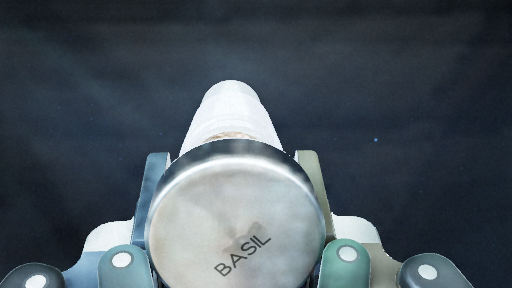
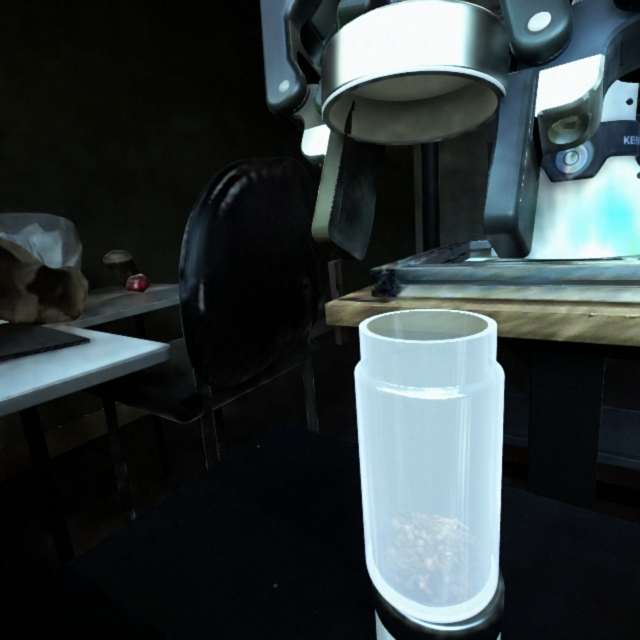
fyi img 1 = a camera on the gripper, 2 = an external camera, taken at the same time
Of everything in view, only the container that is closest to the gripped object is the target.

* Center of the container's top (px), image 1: (232, 175)
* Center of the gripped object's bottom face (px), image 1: (234, 213)
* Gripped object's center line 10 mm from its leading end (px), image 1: (235, 234)
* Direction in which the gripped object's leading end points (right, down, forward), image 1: [-0.06, -0.38, 0.92]
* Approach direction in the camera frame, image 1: [-0.05, -0.23, 0.97]
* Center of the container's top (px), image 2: (425, 323)
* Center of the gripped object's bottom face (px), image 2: (409, 116)
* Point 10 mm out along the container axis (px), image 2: (424, 289)
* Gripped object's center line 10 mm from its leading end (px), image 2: (410, 73)
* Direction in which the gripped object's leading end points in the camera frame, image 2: [0.00, 1.00, 0.09]
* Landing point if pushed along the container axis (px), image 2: (415, 328)
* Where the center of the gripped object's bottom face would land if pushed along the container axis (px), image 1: (233, 159)
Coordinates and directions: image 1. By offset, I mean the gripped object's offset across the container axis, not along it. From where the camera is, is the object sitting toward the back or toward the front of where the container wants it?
front
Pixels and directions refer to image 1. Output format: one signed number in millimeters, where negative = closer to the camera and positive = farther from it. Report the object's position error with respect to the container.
-6
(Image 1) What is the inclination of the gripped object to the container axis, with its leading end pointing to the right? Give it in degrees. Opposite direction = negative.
0
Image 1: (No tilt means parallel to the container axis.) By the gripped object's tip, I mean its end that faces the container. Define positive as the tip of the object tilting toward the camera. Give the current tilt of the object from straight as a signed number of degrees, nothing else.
9
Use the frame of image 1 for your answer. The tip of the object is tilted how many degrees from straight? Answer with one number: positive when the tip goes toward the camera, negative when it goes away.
+9°
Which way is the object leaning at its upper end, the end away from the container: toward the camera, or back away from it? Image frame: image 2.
Back away from it
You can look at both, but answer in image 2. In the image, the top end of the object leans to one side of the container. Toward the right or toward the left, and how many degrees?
Toward the right, 3°
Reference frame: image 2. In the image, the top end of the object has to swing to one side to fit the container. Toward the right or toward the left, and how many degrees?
Toward the left, 3°
